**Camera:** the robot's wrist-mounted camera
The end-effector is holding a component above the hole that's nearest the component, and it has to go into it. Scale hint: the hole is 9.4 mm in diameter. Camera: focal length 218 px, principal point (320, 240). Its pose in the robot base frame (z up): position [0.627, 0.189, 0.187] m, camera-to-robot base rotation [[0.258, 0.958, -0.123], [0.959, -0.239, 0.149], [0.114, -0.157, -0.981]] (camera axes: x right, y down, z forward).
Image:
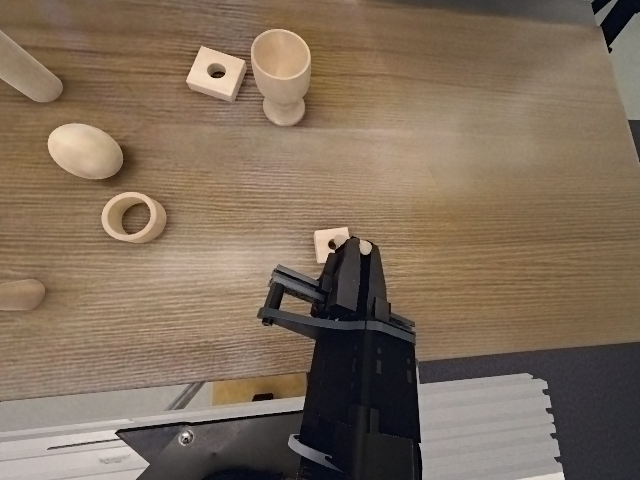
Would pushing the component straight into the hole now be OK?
No. Swing the component's rear end 10 degrees left and 15 degrees up in the image, pivoting on its leading end. Move the component 3.5 mm left and 3.5 mm down in the image. Then slide it straight in.
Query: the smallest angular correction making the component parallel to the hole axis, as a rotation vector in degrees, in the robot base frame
[6, -17, 0]
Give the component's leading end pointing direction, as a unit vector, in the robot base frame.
[-0.29, -0.10, -0.95]
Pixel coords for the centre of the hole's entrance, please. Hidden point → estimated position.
(333, 244)
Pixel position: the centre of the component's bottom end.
(338, 239)
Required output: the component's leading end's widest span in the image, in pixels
10 px
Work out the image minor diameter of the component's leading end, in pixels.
10 px
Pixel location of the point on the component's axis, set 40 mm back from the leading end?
(359, 245)
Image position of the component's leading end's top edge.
(339, 234)
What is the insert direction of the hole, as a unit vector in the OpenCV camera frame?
[-0.11, 0.16, 0.98]
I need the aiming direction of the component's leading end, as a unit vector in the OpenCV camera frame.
[-0.28, -0.10, 0.96]
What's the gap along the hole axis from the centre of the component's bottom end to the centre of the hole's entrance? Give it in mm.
Hard to tell when looking along the axis: roughly 0 to 14 mm. A side view would help.
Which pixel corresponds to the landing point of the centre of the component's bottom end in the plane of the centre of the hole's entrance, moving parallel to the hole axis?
(337, 240)
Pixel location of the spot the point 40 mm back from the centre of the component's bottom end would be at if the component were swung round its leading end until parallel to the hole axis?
(350, 230)
